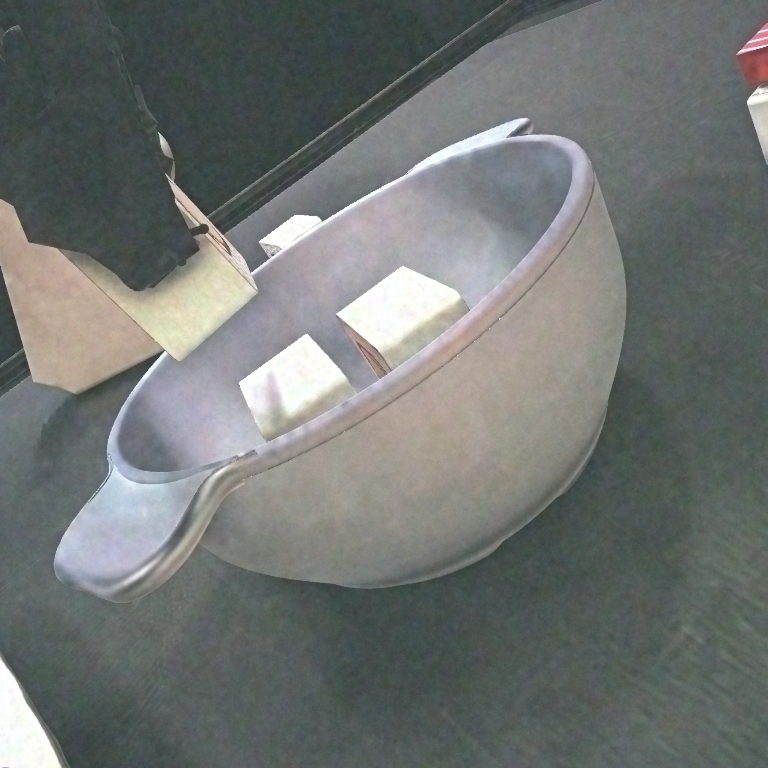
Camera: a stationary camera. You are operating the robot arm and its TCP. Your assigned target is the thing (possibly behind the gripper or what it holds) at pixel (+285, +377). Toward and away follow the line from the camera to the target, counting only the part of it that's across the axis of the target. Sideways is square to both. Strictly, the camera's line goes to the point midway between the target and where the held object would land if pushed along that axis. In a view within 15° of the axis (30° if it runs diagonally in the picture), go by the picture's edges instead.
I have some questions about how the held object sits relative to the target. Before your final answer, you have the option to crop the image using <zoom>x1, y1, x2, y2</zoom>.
<zoom>90, 210, 490, 610</zoom>
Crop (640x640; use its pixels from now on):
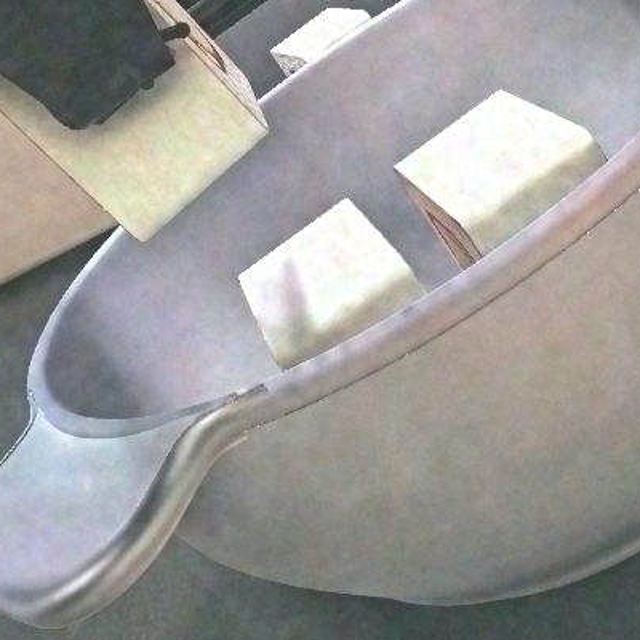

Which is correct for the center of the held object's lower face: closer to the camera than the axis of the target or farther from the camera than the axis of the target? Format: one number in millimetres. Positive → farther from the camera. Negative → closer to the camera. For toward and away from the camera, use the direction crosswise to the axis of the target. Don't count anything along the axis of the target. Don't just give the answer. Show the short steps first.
Lower end at (332, 191), target at (312, 268)
Gap along the axis ≈ 6.4 mm
Pushed straight on, it lands at (357, 225)
Its miss has a component of 8.5 px farther from the camera
Scale that way ≈ 2.37 px/mm
Offset = 8.5 / 2.37 = 3.6 mm
So: +3.6

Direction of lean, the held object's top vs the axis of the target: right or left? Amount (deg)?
7° left

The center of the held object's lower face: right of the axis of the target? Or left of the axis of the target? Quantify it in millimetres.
8.8 mm right
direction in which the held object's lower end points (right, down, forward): [0.61, 0.67, 0.42]
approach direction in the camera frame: [0.51, 0.75, 0.42]
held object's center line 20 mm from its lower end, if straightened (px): (250, 76)
